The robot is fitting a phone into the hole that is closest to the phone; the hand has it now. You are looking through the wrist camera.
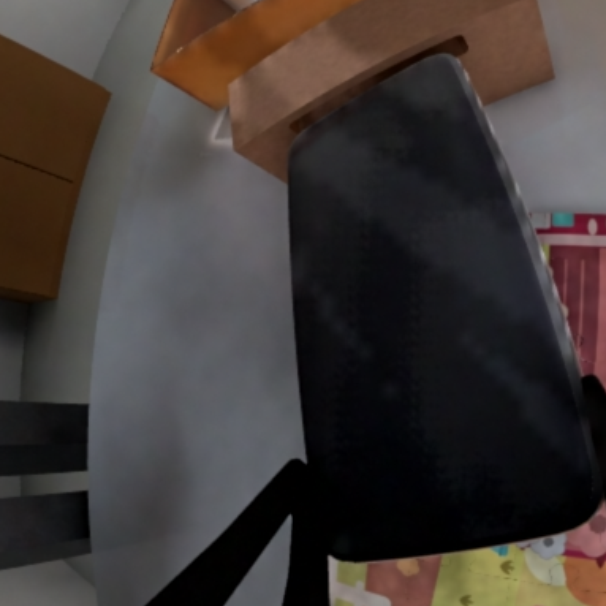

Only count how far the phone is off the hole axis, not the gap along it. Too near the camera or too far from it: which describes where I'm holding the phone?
Too far from it.
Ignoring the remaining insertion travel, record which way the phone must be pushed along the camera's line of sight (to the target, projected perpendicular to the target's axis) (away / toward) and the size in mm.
Toward, 3.7 mm
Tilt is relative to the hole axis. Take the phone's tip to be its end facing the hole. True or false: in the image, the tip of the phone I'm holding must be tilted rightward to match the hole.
False
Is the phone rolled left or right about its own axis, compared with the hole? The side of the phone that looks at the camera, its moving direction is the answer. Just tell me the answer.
left
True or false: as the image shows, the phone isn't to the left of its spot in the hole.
False
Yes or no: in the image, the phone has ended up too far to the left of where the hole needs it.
Yes
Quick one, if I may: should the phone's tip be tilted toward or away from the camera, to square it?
Toward
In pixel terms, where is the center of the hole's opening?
x=375, y=85
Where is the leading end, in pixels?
x=368, y=98
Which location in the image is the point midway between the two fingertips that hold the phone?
x=431, y=437
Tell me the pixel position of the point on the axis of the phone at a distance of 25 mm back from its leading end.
x=375, y=134
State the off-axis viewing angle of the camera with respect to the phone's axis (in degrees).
36
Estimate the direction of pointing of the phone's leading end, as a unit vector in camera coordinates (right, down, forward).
[-0.16, -0.92, 0.35]
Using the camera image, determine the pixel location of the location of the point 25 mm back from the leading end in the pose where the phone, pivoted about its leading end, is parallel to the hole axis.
x=382, y=139
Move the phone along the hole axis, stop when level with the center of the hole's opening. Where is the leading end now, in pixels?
x=367, y=94
